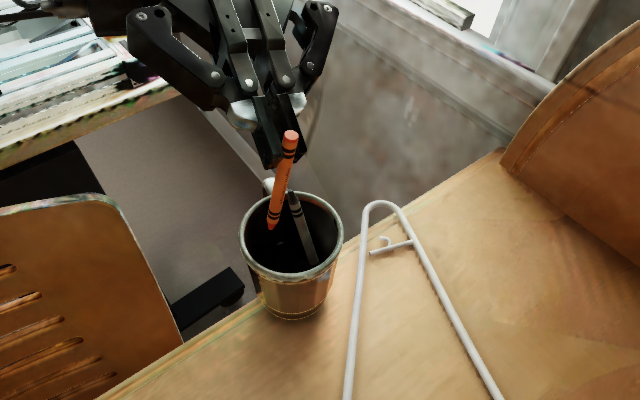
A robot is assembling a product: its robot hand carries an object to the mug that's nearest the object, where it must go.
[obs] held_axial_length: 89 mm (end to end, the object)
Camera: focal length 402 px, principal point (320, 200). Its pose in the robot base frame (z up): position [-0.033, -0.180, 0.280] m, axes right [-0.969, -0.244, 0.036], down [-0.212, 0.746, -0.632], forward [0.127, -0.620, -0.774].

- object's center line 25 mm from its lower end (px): (275, 207)
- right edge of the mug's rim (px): (338, 226)
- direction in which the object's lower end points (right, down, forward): [-0.22, 0.61, 0.76]
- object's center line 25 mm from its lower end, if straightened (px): (268, 206)
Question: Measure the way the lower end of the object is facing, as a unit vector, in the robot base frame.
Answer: [0.18, 0.04, -0.98]
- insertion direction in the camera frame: [-0.04, 0.63, 0.77]
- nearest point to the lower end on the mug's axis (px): (291, 229)
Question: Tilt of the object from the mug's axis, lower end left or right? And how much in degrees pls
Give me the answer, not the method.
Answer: 10 degrees left
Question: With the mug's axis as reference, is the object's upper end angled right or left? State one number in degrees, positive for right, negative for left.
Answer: 10
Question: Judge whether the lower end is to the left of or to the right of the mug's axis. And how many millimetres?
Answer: 14 mm left
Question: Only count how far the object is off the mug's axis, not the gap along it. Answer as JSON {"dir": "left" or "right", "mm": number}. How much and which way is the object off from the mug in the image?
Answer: {"dir": "left", "mm": 14}
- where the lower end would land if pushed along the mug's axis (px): (270, 229)
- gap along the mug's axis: 1 mm
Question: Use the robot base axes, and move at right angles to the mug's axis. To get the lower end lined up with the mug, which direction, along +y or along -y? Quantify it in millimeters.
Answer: 3 mm -y
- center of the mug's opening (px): (291, 230)
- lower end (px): (270, 228)
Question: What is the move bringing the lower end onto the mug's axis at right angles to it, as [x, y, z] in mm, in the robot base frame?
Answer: [-14.0, -2.9, 0.0]
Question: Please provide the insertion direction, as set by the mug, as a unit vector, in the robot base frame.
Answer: [0.00, 0.00, -1.00]
